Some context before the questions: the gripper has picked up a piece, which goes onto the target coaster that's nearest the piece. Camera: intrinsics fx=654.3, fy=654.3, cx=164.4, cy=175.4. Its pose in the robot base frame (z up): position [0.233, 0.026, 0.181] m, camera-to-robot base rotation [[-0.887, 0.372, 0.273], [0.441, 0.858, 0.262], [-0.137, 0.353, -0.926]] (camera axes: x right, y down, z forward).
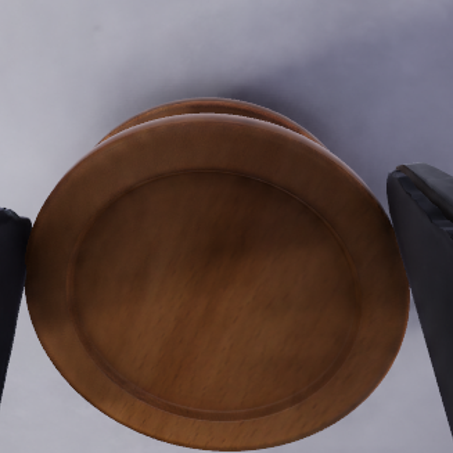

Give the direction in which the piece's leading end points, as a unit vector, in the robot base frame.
[-0.01, -0.04, -1.00]
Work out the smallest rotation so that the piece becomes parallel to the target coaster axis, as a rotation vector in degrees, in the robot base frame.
[2, 0, 0]
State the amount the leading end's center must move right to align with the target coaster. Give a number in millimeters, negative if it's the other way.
-2.6
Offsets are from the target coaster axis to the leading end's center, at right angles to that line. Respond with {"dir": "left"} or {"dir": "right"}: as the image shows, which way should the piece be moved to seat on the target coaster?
{"dir": "left"}
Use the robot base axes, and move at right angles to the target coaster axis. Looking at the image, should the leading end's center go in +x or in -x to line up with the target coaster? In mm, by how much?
+x, 6.1 mm
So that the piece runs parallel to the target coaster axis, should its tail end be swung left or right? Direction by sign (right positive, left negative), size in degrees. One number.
-1
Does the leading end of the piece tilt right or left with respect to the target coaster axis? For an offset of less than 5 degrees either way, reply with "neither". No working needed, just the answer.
neither
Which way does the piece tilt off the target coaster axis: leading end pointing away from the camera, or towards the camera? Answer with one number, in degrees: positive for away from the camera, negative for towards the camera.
-2
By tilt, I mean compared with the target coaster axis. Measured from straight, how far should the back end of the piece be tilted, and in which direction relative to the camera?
2°, toward the camera
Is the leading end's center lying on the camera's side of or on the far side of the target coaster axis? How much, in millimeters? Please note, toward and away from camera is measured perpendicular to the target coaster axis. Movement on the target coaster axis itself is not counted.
Camera's side, 7.3 mm
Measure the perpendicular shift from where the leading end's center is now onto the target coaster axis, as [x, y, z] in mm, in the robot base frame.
[6.1, 4.8, 0.0]
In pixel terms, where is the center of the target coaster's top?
[207, 253]
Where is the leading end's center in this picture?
[211, 288]
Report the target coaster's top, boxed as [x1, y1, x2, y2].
[58, 104, 364, 378]
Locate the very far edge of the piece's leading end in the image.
[189, 429]
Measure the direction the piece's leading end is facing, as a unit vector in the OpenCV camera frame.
[0.13, -0.39, 0.91]
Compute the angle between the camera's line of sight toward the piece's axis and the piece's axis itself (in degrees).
33 degrees
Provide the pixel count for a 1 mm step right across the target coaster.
3.4
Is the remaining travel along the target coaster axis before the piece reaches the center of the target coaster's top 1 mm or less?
No
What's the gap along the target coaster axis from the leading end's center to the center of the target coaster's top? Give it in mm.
32.0 mm
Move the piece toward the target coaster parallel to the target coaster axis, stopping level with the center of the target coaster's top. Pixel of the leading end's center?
[219, 232]
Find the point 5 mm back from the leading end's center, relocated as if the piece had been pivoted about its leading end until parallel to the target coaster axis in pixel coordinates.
[210, 299]
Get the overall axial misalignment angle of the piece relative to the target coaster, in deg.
2 degrees
